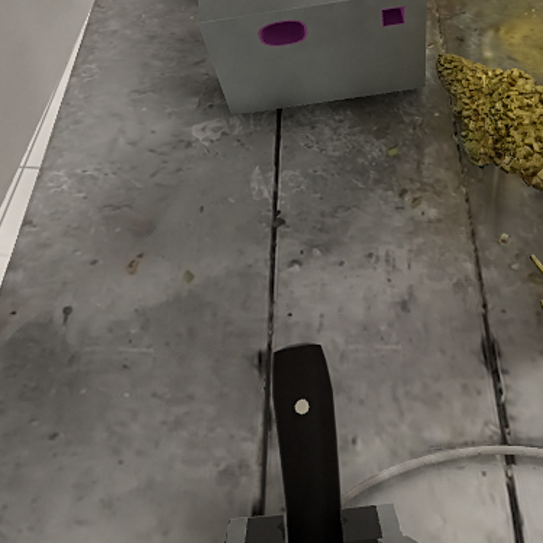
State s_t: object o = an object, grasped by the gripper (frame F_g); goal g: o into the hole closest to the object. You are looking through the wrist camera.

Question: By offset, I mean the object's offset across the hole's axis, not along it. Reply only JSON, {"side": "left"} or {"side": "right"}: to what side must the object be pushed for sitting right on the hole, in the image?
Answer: {"side": "right"}
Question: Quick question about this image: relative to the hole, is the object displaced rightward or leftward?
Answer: It's displaced leftward.
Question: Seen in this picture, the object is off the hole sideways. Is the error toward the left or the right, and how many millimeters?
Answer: Toward the left, 2 mm
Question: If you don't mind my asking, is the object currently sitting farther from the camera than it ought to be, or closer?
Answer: farther
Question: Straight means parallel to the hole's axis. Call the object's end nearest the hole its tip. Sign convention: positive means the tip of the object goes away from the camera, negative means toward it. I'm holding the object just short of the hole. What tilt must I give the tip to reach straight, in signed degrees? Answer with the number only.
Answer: 7
